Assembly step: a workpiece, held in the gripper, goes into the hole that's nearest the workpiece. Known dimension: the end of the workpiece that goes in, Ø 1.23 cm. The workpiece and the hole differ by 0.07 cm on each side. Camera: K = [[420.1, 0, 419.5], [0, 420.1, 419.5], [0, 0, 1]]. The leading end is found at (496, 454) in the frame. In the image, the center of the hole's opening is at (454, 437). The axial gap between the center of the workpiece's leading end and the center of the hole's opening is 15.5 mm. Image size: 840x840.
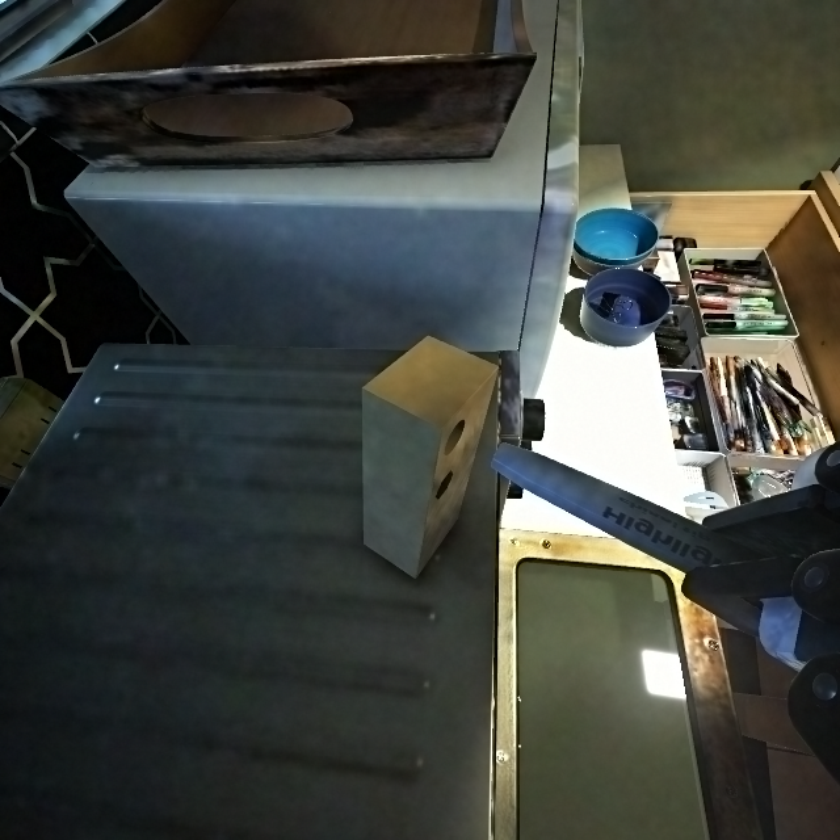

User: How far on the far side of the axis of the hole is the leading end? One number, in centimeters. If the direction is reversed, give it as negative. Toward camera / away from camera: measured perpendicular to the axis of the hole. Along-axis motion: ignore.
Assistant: -0.06

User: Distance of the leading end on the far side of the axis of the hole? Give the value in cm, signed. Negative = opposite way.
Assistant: -0.06

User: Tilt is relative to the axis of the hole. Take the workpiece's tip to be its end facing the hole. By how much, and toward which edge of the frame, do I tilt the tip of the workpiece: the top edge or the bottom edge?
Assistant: 2° toward the top edge
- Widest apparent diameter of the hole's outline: 40 px
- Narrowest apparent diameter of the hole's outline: 10 px
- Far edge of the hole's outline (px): (459, 439)
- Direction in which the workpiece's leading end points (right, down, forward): [-0.83, -0.41, 0.37]
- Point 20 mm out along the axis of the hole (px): (507, 465)
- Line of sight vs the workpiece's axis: 80°
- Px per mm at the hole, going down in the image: 2.9
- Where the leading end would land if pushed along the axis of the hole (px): (456, 433)
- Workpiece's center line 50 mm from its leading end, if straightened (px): (651, 534)
